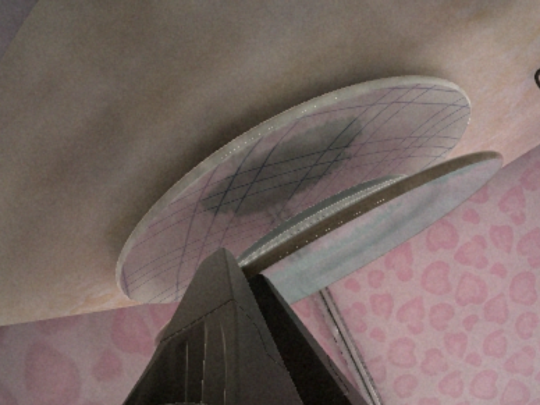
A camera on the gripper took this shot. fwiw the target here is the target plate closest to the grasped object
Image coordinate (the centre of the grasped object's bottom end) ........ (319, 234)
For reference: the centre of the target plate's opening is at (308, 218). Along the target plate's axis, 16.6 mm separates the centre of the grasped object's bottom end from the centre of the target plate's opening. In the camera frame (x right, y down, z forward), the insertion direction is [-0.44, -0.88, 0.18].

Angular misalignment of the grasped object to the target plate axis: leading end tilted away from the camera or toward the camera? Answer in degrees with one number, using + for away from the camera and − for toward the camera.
0
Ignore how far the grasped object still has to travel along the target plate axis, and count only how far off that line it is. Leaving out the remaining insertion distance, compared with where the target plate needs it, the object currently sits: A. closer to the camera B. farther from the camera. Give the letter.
A
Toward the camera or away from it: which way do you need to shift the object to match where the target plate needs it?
Away
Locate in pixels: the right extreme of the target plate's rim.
(458, 138)
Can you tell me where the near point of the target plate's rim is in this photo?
(261, 138)
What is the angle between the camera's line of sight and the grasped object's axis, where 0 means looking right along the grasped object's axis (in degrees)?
79
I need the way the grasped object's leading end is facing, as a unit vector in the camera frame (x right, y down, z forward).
[-0.45, -0.87, 0.19]
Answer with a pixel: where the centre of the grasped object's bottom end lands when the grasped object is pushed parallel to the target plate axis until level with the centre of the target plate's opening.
(306, 211)
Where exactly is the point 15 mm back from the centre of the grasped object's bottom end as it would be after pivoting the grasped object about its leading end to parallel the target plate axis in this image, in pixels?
(330, 256)
